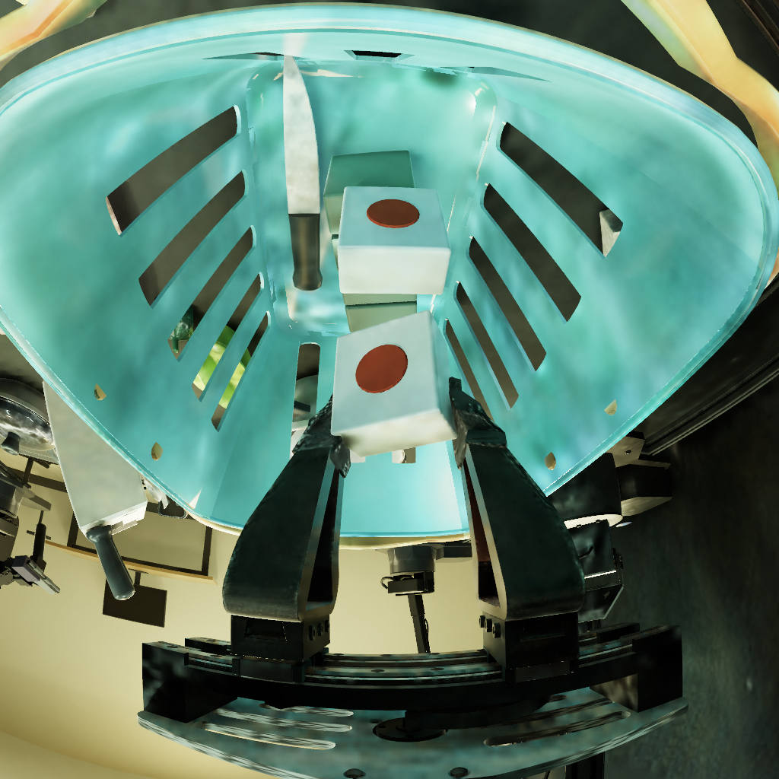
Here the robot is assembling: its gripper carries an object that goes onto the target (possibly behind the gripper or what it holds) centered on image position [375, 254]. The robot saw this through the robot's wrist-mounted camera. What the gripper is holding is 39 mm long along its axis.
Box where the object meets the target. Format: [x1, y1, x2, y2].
[270, 180, 630, 540]
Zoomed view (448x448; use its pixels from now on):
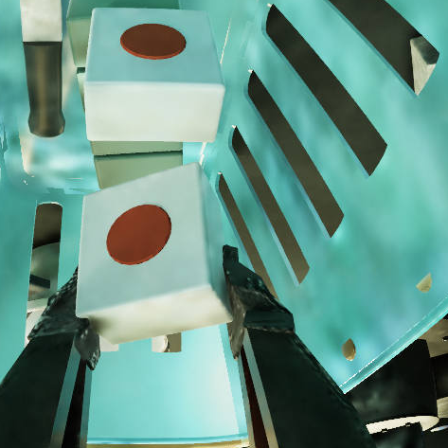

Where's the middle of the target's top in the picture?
(130, 91)

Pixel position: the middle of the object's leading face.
(152, 197)

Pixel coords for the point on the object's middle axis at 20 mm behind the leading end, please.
(154, 255)

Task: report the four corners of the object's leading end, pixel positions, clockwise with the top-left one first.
(82, 193), (198, 158), (220, 202), (113, 231)

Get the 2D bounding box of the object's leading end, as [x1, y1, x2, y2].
[82, 158, 220, 231]

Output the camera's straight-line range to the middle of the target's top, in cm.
17.5 cm

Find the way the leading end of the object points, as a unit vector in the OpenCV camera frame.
[-0.02, -0.84, 0.54]

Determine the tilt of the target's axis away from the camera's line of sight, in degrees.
38

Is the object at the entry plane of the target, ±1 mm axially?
no

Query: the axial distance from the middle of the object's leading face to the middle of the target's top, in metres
0.0451

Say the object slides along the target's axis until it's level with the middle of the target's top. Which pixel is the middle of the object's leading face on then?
(148, 98)

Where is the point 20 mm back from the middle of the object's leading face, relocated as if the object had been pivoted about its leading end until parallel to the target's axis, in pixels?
(154, 256)

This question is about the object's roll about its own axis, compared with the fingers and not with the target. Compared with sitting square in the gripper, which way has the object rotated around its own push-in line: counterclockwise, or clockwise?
It has rotated counterclockwise, by 19 degrees.

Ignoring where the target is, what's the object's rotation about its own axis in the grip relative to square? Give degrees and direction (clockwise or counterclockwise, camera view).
19° counterclockwise

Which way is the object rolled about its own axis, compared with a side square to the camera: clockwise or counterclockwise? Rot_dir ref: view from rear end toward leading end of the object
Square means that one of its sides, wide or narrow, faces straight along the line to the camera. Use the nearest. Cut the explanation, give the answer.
counterclockwise

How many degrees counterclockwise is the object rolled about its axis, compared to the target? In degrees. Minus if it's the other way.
+20

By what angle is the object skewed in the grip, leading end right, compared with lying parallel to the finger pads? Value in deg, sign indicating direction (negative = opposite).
0

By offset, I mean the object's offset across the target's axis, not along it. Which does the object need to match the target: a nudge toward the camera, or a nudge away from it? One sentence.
It needs a nudge toward the camera.

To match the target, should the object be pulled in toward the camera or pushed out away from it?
Pulled in

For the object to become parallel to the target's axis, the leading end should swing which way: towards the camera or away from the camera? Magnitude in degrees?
1 degree towards
